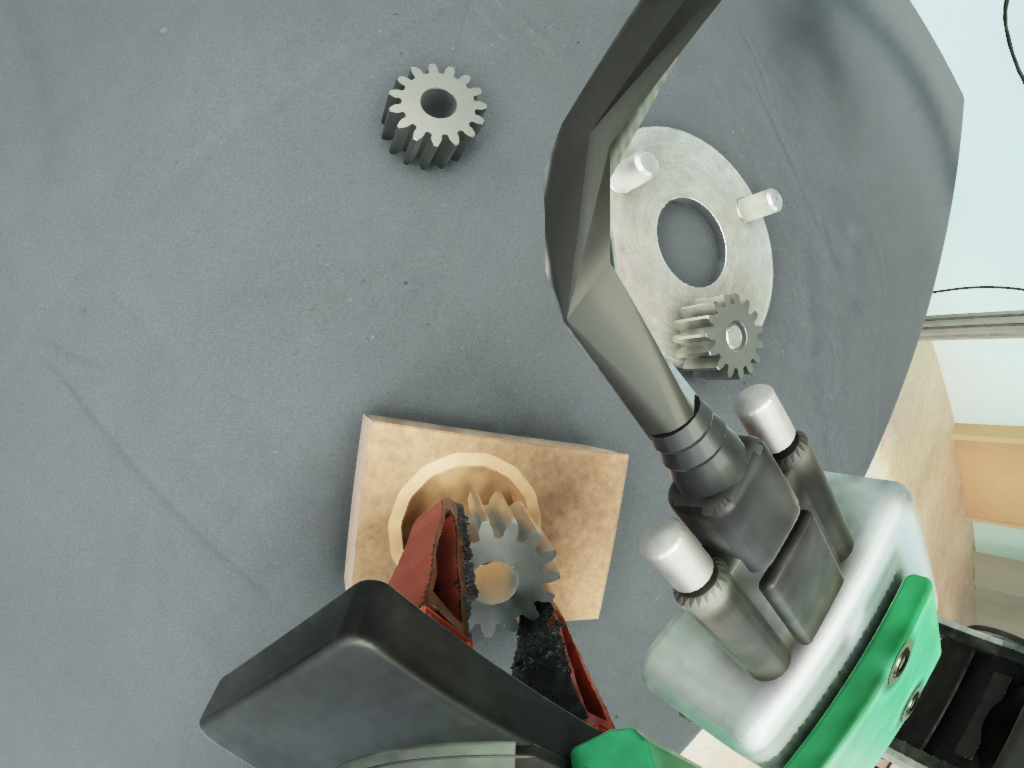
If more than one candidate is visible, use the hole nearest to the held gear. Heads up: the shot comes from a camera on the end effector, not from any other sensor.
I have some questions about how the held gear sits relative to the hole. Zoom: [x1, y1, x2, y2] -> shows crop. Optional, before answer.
[350, 420, 630, 700]
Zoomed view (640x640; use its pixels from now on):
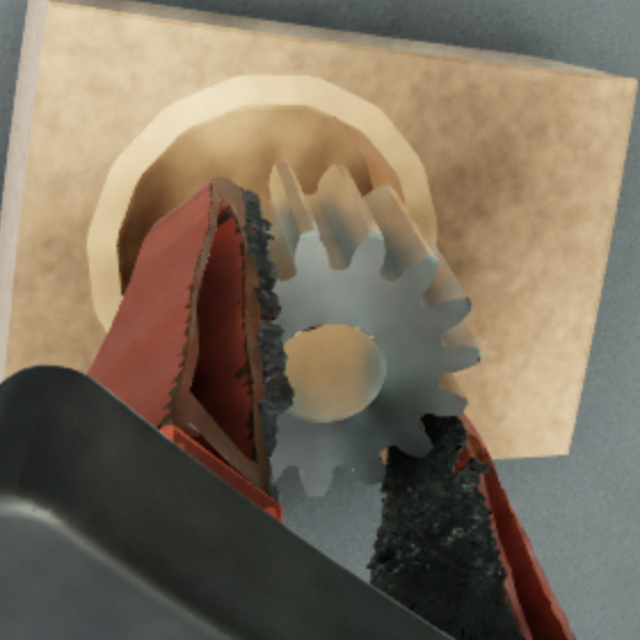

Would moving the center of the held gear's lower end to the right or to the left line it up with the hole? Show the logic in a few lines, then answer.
Leading end at (298, 288), hole at (269, 253)
Gap along the axis ≈ 5.4 mm
Pushed straight in, it lands at (288, 278)
Its miss has a component of 18.6 px to the right
Scale that way ≈ 6.18 px/mm
Offset = 18.6 / 6.18 = 3.0 mm
Final answer: Left

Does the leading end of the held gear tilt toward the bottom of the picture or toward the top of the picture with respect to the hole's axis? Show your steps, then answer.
Leading end at (298, 288)
20 mm back along its center line: (321, 354)
If it were straight, that would be at (343, 332)
The difference has a component of 20.3 px toward the bottom of the picture
At about 6.67 px/mm, that's 20.3 / 6.67 = 3.0 mm
Its back end leans asin(3.0 / 20) = 9° that way, so its leading end points toward the top of the picture
Final answer: Up

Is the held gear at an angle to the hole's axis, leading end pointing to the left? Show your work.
Leading end at (298, 288)
20 mm back along its center line: (321, 354)
If it were straight, that would be at (343, 332)
The difference has a component of 21.2 px to the left
At about 7.0 px/mm, that's 21.2 / 7.0 = 3.0 mm
Its back end leans asin(3.0 / 20) = 9° that way, so its leading end points to the right
Final answer: No

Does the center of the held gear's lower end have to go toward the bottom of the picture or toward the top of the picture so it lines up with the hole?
Up
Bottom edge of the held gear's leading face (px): (297, 403)
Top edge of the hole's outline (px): (267, 102)
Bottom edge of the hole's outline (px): (272, 392)
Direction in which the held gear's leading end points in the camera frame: [-0.21, -0.15, 0.97]
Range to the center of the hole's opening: 17.8 cm
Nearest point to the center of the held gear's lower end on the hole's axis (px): (279, 262)
